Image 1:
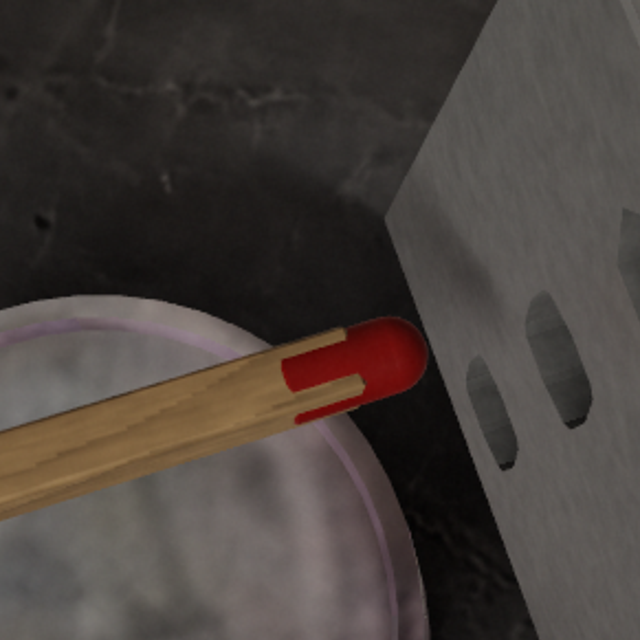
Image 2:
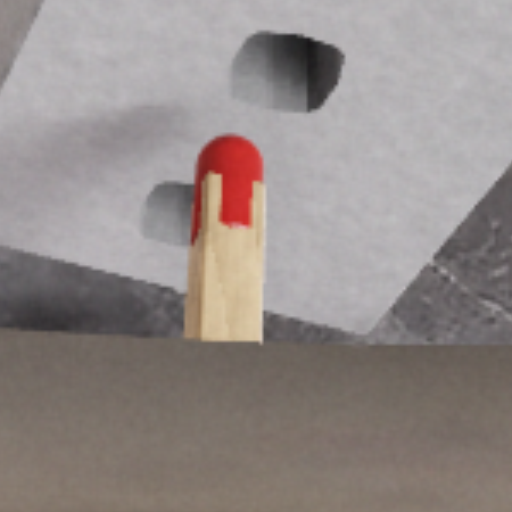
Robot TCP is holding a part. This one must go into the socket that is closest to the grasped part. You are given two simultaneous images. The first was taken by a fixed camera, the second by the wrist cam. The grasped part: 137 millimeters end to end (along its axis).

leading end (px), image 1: [425, 343]
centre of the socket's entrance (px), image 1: [557, 360]
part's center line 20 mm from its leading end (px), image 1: [218, 408]
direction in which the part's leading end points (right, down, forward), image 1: [0.94, -0.29, 0.17]
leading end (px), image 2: [231, 142]
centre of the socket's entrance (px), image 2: [284, 73]
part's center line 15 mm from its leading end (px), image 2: [225, 255]
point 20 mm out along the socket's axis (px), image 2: [287, 212]
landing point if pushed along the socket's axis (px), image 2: [232, 70]
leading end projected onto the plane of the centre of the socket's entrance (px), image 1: [530, 309]
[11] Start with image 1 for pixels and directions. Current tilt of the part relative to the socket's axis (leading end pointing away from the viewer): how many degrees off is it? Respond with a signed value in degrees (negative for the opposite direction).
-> -1.3
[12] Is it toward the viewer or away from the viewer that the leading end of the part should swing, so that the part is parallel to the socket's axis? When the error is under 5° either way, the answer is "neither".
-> neither
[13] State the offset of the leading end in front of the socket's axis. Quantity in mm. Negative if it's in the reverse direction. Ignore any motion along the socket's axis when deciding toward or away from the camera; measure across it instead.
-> -2.7
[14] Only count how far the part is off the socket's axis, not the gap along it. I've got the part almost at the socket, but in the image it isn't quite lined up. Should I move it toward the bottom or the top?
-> bottom
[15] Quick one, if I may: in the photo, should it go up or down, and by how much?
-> Down, 5.2 mm
